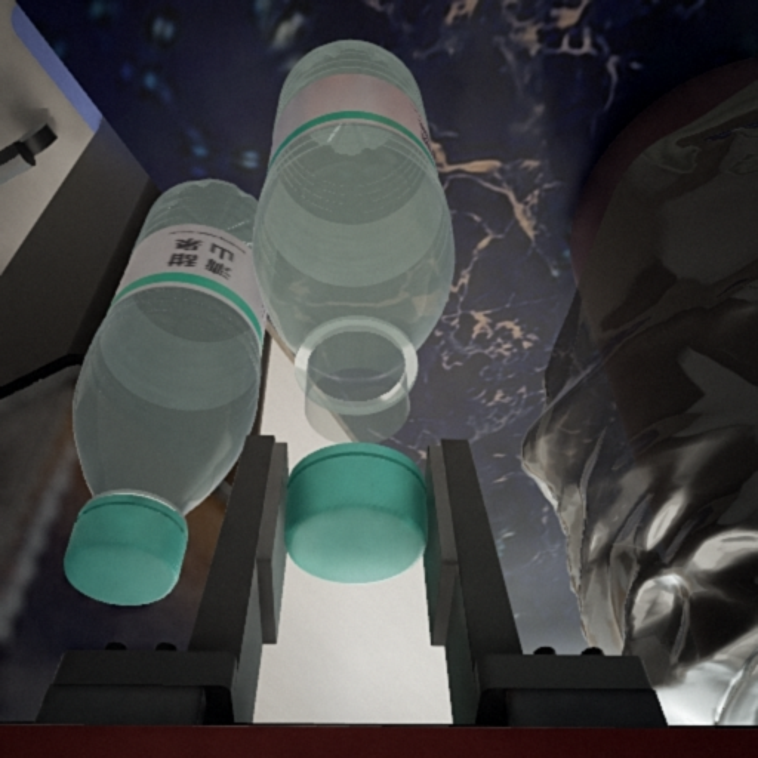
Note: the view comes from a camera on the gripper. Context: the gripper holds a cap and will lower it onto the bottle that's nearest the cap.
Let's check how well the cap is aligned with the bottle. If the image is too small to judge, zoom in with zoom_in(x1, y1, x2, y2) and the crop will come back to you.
zoom_in(170, 230, 530, 590)
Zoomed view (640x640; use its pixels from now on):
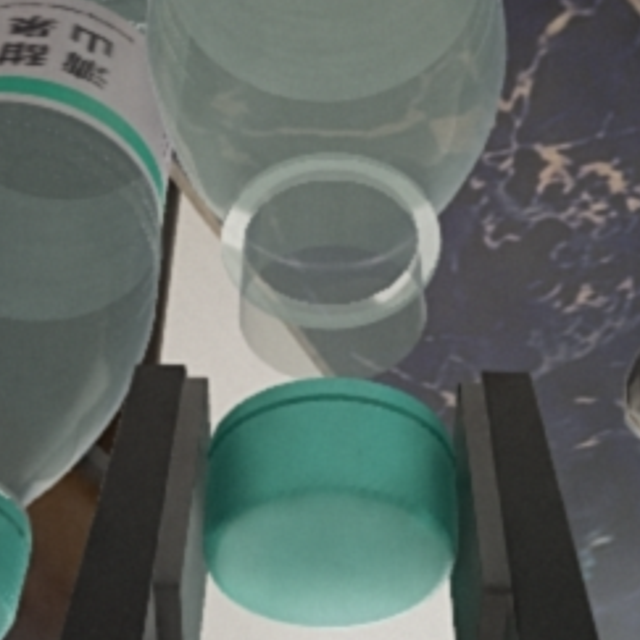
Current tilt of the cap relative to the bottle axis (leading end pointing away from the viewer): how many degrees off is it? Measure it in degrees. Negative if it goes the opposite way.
-3
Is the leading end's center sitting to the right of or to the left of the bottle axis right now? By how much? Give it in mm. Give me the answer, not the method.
0.6 mm left
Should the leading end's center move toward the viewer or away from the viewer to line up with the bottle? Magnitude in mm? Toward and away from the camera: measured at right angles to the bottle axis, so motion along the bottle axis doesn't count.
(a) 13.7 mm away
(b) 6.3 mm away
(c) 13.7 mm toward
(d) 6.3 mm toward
c
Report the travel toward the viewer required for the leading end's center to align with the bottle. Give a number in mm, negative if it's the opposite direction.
+13.7
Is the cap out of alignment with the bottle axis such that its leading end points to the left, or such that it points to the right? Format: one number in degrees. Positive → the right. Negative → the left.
+1
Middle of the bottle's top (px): (331, 250)
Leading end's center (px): (331, 460)
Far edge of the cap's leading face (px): (332, 533)
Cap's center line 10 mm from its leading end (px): (330, 520)
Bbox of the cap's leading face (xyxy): [207, 377, 454, 533]
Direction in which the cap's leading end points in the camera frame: [-0.02, -0.68, 0.74]
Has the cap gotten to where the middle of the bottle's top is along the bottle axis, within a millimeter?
No
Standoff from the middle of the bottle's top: 28.2 mm
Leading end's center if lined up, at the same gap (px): (334, 389)
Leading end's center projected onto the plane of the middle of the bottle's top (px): (328, 320)
